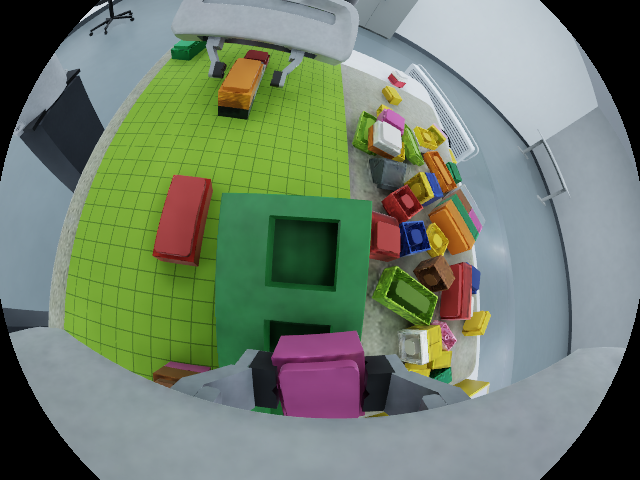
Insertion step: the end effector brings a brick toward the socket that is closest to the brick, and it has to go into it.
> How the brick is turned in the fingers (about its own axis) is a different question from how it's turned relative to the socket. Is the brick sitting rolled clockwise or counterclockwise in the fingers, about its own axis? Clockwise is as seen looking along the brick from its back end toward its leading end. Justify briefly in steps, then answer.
Across its leading end, its midline runs from (285, 366) to (357, 362)
Square in the fingers, that would run from (285, 363) to (357, 365)
So it's rolled about 7° counterclockwise
So: Counterclockwise
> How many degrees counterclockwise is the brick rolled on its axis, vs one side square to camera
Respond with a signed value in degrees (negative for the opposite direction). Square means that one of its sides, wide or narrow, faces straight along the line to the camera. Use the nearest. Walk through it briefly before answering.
Across its leading end, its midline runs from (285, 366) to (357, 362)
Square to the camera, that would run from (285, 363) to (357, 364)
So it's rolled about 6° counterclockwise
So: +6
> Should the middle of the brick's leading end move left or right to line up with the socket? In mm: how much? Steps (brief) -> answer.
Leading end at (321, 365), socket at (296, 353)
Gap along the axis ≈ 11.0 mm
Pushed straight in, it lands at (321, 354)
Its miss has a component of 25.0 px right
Scale that way ≈ 2.09 px/mm
Offset = 25.0 / 2.09 = 12.0 mm
So: 12.0 mm left
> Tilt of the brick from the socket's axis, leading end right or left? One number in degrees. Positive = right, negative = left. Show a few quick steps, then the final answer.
Leading end at (321, 365)
20 mm back along its center line: (321, 393)
If it were straight, that would be at (322, 392)
The difference has a component of 0.7 px left
At about 2.81 px/mm, that's 0.7 / 2.81 = 0.2 mm
Its back end leans asin(0.2 / 20) = 1° that way, so its leading end points right
So: +1
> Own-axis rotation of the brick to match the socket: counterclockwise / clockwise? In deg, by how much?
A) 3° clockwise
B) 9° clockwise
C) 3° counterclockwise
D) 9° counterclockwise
B
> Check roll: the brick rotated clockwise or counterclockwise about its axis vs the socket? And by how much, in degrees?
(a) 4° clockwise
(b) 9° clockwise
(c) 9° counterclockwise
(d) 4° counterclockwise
c
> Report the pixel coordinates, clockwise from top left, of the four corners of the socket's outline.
(263, 319), (333, 325), (327, 382), (263, 376)
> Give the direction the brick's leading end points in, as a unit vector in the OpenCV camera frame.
[0.01, 0.00, 1.00]
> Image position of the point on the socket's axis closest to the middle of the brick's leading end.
(294, 364)
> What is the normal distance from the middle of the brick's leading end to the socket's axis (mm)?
12.0
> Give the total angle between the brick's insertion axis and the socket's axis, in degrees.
2
